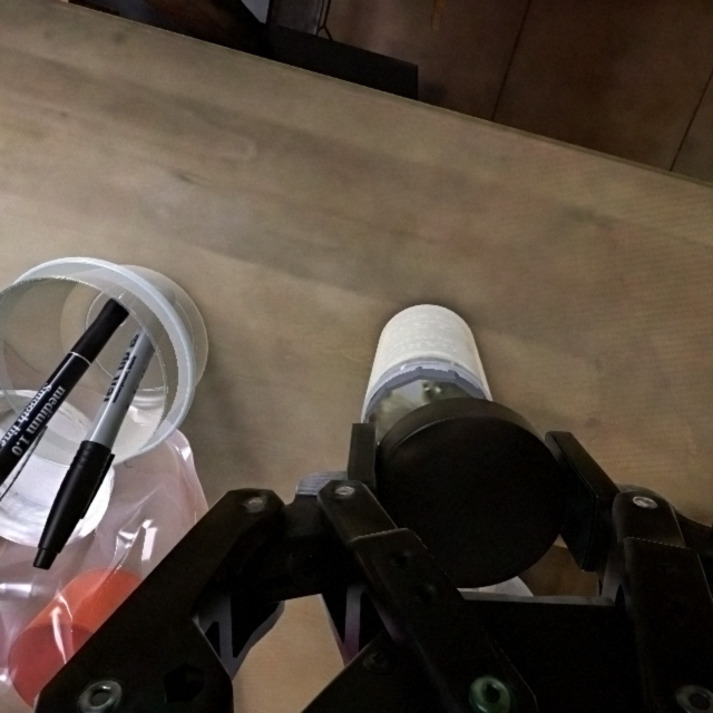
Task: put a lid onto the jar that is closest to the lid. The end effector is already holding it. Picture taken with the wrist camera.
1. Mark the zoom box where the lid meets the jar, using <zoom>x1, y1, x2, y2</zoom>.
<zoom>300, 320, 610, 630</zoom>
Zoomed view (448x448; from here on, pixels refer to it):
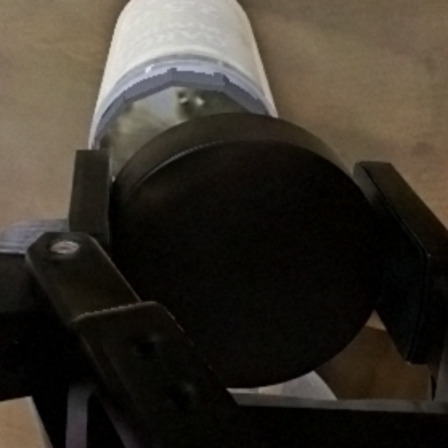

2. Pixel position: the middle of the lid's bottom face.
(232, 234)

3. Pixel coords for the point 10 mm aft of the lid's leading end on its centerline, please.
(241, 260)

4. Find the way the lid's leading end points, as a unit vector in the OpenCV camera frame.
[0.02, -0.28, 0.96]

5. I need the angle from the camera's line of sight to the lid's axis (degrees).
30°

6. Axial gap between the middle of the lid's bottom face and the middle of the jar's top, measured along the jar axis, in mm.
32.2 mm

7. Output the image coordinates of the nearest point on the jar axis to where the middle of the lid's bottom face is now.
(192, 242)

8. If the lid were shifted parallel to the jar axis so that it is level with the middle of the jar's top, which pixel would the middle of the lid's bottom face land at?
(220, 165)
